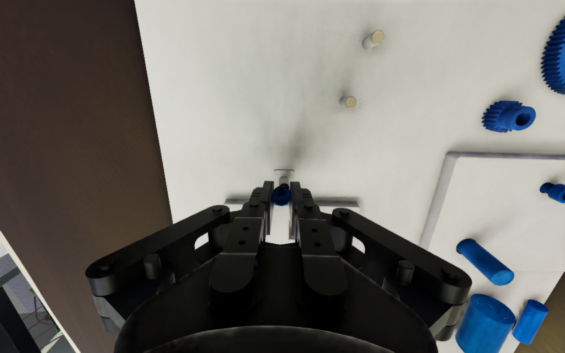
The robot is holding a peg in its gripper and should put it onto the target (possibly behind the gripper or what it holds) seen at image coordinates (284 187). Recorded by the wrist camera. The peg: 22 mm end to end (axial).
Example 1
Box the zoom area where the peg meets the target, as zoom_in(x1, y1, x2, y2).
zoom_in(240, 150, 340, 250)
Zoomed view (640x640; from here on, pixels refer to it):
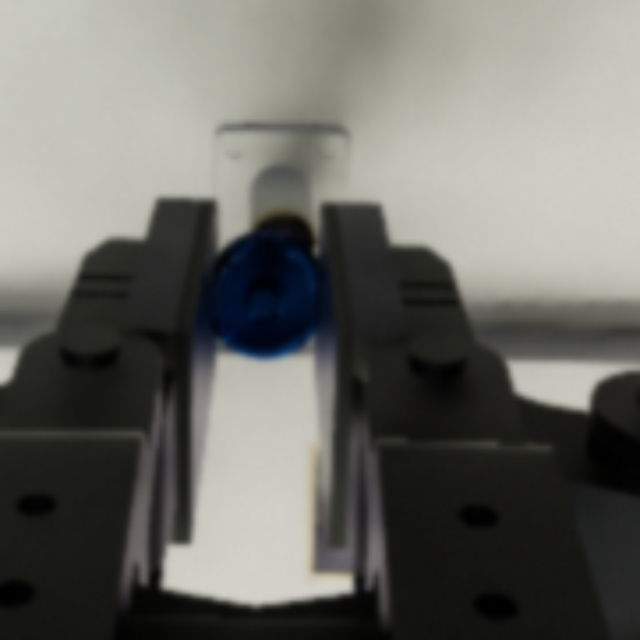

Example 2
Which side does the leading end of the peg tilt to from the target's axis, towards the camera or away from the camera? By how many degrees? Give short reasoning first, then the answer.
Leading end at [267, 287]
20 mm back along its center line: [265, 301]
If it were straight, that would be at [265, 369]
The difference has a component of 61.3 px towards the camera
At about 8.4 px/mm, that's 61.3 / 8.4 = 7.3 mm
Its tail end leans asin(7.3 / 20) = 21° that way, so its leading end points away from the camera
Answer: 21° away

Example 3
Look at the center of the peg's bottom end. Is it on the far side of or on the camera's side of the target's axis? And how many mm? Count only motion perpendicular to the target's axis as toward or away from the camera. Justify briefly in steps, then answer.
Leading end at [267, 287], target at [282, 242]
Gap along the axis ≈ 3.3 mm
Pushed straight on, it lands at [267, 275]
Its miss has a component of 33.1 px away from the camera
Scale that way ≈ 7.5 px/mm
Offset = 33.1 / 7.5 = 4.4 mm
Answer: 4.4 mm to the far side

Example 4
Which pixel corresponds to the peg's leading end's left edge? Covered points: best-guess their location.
[208, 286]

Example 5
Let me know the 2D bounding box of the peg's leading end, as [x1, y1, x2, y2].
[209, 229, 326, 345]

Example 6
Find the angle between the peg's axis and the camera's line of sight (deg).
4

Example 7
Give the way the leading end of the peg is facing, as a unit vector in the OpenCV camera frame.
[0.01, 0.01, 1.00]

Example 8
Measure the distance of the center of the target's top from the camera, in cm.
17.2 cm

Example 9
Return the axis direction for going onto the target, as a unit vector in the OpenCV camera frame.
[0.01, -0.36, 0.93]
